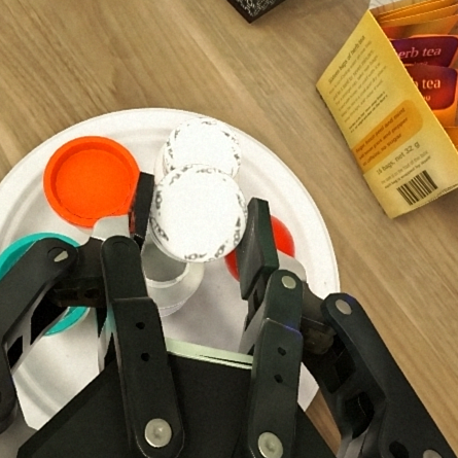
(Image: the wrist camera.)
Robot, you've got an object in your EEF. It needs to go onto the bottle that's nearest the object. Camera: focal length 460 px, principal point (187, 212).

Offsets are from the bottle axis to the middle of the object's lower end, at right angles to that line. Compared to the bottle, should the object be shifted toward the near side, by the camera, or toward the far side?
Toward the near side, 13.3 mm.

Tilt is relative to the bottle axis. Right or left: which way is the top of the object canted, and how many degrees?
Right, 7.2 degrees

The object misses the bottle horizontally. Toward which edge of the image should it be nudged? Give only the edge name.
left

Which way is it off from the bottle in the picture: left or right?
Right

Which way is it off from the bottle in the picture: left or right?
Right

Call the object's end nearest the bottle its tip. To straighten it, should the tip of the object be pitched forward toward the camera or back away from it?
The tip should be pitched forward toward the camera.

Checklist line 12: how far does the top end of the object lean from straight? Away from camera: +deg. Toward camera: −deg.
-7.9°

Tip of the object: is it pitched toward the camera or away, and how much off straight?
Away, 7.9°
